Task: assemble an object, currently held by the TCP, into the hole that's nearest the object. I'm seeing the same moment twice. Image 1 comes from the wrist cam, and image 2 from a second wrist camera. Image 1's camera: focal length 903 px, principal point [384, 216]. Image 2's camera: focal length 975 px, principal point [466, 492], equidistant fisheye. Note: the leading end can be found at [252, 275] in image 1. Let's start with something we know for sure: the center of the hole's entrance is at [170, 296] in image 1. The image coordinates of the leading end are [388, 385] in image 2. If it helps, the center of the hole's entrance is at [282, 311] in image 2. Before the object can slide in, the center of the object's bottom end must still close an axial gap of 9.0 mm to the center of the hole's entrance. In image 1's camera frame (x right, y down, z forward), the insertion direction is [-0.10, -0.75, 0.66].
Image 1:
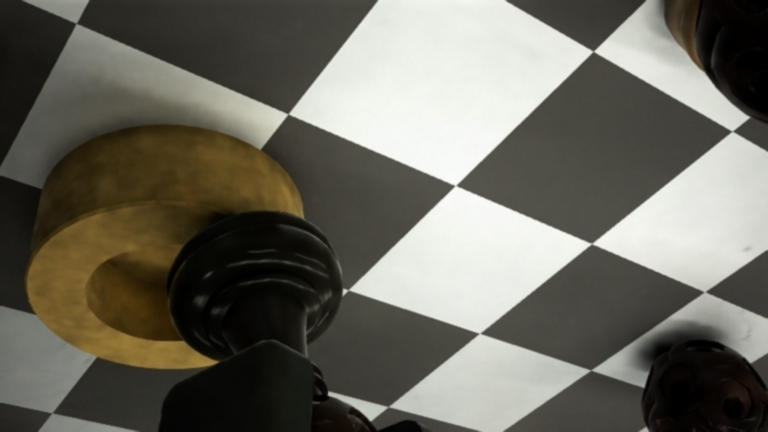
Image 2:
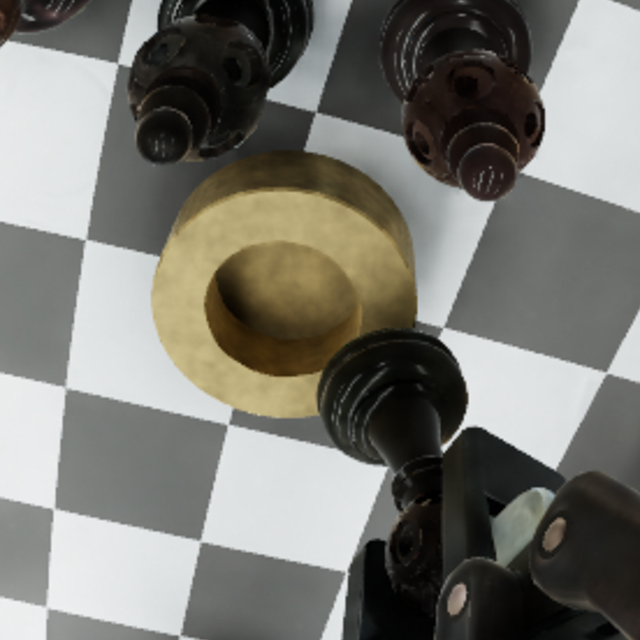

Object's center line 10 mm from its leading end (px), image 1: [261, 314]
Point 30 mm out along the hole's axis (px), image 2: [269, 403]
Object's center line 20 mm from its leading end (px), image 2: [415, 456]
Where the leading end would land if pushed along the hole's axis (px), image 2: [388, 359]
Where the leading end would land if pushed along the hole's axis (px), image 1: [251, 234]
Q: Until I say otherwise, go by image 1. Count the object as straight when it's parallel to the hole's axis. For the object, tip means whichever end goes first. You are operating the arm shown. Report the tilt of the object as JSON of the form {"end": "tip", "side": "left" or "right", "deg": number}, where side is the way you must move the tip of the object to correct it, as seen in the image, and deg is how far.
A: {"end": "tip", "side": "right", "deg": 7.2}
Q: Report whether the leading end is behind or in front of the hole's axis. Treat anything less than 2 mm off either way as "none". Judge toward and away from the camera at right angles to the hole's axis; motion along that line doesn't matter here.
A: In front
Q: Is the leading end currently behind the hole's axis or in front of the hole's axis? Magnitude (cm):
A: 1.82 cm in front
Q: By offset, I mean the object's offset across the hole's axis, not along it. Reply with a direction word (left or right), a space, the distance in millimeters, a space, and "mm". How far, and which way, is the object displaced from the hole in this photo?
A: right 14.2 mm
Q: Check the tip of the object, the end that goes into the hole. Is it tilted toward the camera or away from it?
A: Away from it
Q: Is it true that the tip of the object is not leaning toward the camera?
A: Yes
